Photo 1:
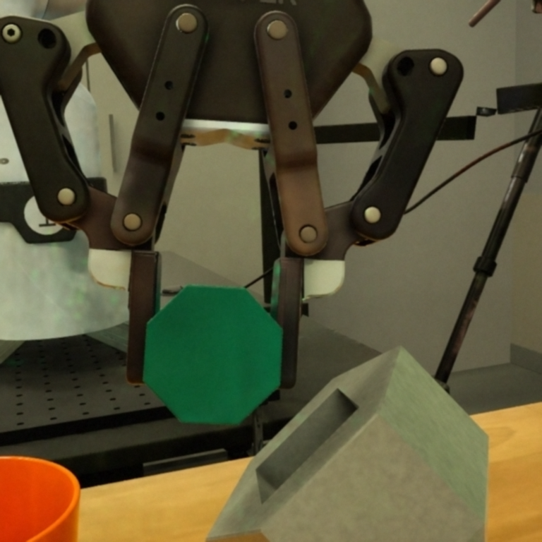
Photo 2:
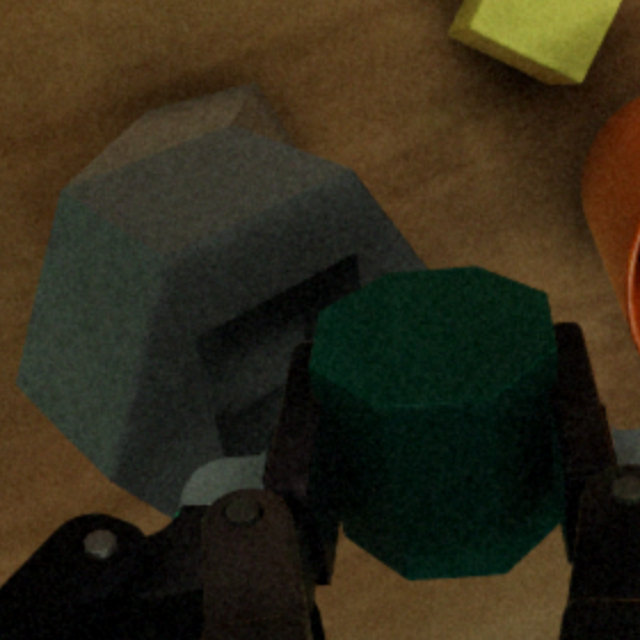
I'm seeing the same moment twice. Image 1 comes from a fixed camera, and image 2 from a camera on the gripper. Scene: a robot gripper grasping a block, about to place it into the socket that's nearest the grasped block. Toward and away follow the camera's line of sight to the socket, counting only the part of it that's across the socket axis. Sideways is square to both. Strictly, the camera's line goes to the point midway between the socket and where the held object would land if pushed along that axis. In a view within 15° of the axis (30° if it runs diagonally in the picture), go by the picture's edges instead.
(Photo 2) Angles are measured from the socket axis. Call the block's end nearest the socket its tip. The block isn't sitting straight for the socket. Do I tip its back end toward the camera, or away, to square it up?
Away

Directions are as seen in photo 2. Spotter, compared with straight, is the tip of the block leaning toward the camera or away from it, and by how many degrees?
Away from the camera, 2°

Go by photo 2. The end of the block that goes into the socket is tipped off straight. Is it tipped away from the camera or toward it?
away

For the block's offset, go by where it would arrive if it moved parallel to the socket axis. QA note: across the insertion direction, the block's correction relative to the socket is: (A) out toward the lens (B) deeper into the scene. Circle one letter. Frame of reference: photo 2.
B

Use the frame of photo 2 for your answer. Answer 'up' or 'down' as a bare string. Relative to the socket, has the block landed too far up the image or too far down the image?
up

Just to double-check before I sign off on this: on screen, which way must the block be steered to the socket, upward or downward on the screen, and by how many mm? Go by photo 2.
Downward, 7 mm

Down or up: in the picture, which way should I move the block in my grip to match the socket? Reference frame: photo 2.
down
